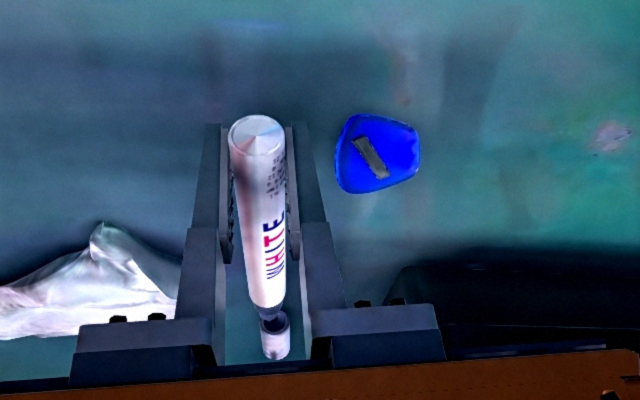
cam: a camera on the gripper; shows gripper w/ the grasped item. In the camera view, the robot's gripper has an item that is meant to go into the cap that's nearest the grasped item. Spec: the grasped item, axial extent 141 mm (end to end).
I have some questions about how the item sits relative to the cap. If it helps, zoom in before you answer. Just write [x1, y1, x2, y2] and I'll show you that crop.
[220, 260, 320, 360]
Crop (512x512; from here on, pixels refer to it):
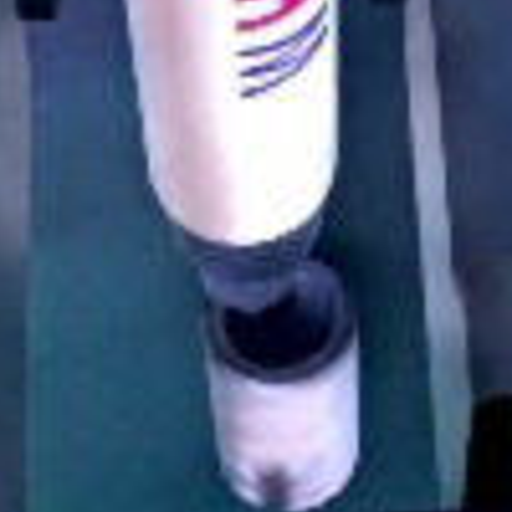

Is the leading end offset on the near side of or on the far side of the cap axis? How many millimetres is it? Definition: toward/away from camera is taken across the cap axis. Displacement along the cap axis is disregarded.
Near side, 2.5 mm

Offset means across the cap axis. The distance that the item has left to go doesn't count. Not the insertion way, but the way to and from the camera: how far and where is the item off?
2.5 mm too close to the camera

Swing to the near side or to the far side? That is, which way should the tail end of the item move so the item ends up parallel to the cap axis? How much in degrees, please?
Far side, 9 degrees

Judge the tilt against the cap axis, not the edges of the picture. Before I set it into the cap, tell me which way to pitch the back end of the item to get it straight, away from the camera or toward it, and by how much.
Away from the camera by 9°

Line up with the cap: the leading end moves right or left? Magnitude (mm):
Right, 2.5 mm
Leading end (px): (253, 306)
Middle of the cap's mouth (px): (279, 317)
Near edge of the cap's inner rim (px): (283, 367)
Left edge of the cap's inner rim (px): (222, 323)
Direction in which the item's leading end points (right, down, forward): [-0.05, 0.56, 0.83]
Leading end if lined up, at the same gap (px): (277, 281)
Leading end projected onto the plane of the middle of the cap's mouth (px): (256, 341)
